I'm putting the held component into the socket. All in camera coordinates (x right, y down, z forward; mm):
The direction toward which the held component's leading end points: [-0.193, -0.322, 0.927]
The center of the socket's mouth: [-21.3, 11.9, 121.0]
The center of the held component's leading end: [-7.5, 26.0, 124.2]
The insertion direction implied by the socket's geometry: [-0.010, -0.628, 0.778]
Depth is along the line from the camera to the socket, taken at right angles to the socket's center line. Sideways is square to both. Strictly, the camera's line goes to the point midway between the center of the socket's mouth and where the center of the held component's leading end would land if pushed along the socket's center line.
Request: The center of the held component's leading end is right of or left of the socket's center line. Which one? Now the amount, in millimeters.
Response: 15.5 mm right

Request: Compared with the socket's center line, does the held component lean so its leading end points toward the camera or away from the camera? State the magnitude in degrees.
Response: 21° away

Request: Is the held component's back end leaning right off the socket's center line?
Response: yes

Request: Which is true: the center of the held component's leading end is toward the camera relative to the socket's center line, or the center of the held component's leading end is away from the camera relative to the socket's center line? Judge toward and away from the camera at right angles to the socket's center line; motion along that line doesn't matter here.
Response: away
